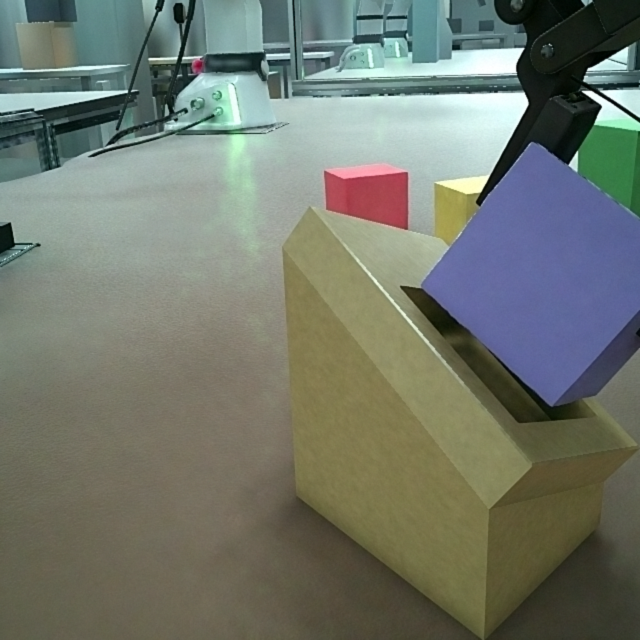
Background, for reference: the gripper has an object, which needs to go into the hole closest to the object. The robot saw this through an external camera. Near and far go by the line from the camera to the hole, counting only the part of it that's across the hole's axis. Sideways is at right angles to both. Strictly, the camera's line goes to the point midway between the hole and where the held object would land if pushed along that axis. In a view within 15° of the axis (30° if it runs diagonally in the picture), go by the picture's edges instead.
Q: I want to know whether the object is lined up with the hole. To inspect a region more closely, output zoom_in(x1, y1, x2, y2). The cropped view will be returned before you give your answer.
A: zoom_in(290, 150, 640, 500)
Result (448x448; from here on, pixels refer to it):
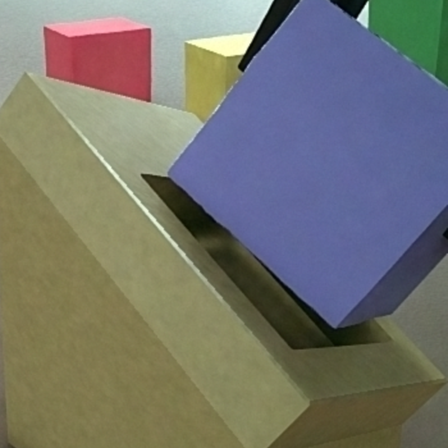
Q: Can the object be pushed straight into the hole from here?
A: Not yet. Swing the object's tail end 5° to the near side, pivoting on its leading end. Turn it 8° clockwise, as seen from its tail end. Then push it straight in.
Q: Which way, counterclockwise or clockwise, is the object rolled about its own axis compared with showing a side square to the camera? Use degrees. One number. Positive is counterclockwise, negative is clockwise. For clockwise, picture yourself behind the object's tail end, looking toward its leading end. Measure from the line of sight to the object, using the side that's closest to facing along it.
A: -14
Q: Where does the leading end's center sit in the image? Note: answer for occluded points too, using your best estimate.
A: [281, 247]
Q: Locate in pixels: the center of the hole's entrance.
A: [269, 259]
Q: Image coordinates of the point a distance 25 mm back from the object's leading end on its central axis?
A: [341, 177]
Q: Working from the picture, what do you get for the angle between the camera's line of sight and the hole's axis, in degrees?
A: 72
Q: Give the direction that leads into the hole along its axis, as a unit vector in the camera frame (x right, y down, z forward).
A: [-0.54, 0.73, 0.42]
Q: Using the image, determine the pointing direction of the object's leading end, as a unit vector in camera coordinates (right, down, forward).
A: [-0.56, 0.76, 0.33]
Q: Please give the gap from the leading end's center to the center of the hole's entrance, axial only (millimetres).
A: 5
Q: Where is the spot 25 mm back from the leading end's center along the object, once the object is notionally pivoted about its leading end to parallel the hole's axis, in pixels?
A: [342, 179]
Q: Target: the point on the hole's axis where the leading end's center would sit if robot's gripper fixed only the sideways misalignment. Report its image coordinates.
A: [280, 246]
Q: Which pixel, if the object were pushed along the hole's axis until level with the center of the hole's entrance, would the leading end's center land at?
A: [270, 260]
